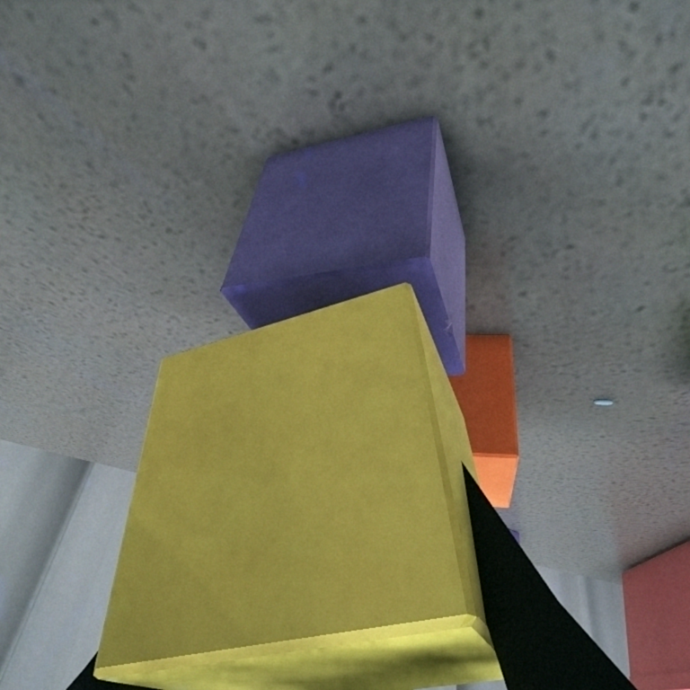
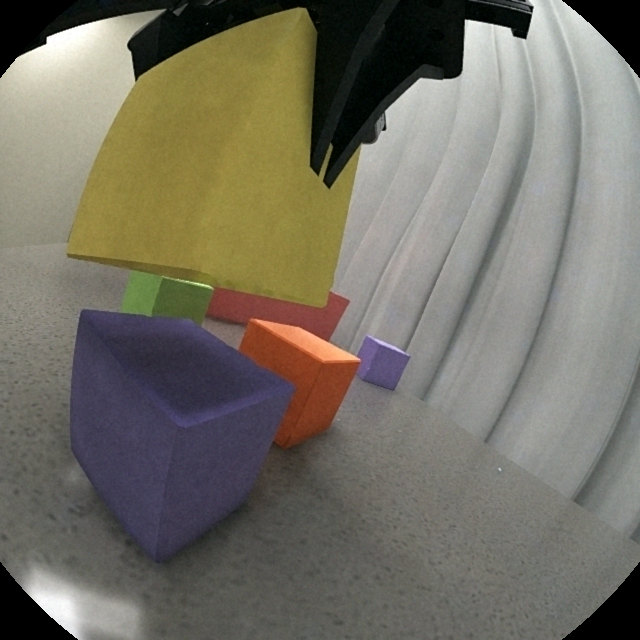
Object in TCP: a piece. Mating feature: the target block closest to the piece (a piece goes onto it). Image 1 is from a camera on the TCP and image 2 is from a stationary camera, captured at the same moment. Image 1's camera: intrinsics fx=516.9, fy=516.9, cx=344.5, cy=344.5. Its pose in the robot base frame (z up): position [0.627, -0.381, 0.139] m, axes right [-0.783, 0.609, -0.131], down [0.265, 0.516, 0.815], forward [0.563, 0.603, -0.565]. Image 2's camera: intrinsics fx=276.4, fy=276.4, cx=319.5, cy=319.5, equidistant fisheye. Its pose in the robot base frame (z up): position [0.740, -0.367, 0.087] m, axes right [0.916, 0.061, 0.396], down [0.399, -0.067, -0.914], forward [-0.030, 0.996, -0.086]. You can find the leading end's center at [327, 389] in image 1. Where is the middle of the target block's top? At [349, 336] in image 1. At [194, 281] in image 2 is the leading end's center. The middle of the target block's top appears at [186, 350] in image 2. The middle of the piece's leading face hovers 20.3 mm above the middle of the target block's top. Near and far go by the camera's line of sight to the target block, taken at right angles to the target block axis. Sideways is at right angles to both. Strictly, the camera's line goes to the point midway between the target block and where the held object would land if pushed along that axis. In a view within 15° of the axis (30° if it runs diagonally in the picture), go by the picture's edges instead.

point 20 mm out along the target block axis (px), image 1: [339, 400]
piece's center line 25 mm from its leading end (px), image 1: [331, 485]
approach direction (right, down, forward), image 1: [0.13, -0.81, 0.56]
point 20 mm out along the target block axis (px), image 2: [208, 285]
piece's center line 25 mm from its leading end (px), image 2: [218, 191]
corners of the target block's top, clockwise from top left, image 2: [79, 307], [190, 318], [298, 385], [182, 426]
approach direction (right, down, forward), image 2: [-0.40, 0.91, 0.09]
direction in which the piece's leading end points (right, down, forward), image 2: [-0.20, 0.98, 0.03]
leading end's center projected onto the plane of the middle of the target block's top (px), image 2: [172, 351]
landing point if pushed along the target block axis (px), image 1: [338, 322]

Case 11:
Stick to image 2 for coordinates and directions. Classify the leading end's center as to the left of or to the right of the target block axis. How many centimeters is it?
0.4 cm left

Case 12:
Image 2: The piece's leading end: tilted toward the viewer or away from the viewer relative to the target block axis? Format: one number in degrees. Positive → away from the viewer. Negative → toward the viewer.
-8

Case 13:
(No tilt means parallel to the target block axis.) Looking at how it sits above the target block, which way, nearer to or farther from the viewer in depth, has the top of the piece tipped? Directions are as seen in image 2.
Away from the viewer

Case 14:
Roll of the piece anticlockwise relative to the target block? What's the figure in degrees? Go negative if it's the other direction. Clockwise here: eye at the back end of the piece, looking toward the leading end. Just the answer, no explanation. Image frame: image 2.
1

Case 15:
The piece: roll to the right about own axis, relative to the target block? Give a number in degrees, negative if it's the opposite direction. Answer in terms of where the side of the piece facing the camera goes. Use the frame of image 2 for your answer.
1

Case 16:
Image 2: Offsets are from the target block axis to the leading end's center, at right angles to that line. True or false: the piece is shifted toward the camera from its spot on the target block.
True

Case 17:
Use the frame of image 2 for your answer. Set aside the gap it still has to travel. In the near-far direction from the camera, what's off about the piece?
It's too near the camera.

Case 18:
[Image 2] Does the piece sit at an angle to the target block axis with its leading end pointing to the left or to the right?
right

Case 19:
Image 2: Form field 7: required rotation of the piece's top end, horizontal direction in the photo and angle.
Right, 9°

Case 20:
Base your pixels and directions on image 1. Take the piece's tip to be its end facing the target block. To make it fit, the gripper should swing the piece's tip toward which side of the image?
Right

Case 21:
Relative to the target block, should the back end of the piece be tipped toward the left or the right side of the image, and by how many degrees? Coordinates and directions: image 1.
Toward the left side, 10 degrees
